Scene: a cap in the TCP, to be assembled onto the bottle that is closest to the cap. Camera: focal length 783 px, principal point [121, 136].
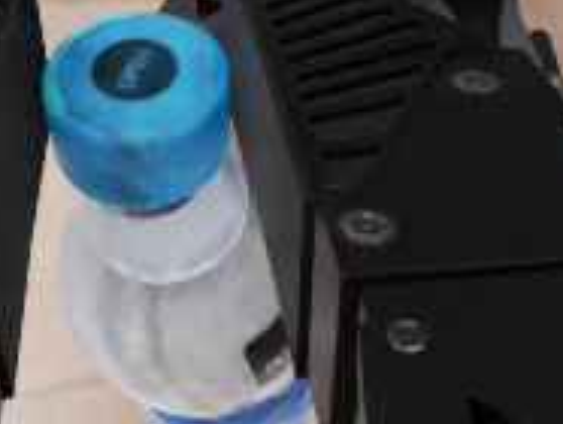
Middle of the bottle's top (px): [148, 164]
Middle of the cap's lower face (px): [141, 137]
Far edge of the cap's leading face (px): [115, 79]
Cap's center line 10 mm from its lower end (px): [137, 98]
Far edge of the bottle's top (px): [126, 113]
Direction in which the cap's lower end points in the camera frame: [0.09, 0.65, 0.76]
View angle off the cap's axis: 41°
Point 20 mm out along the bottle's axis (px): [123, 105]
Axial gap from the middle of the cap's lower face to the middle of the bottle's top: 8 mm
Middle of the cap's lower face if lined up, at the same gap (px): [138, 141]
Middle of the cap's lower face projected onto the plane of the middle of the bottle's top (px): [151, 161]
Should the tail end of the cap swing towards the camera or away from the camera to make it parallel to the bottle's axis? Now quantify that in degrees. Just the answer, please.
6° towards
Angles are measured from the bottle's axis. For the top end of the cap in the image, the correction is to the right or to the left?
left
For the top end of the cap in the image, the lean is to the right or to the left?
right
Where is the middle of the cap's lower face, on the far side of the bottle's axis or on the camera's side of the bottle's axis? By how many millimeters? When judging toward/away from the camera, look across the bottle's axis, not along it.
1 mm to the far side
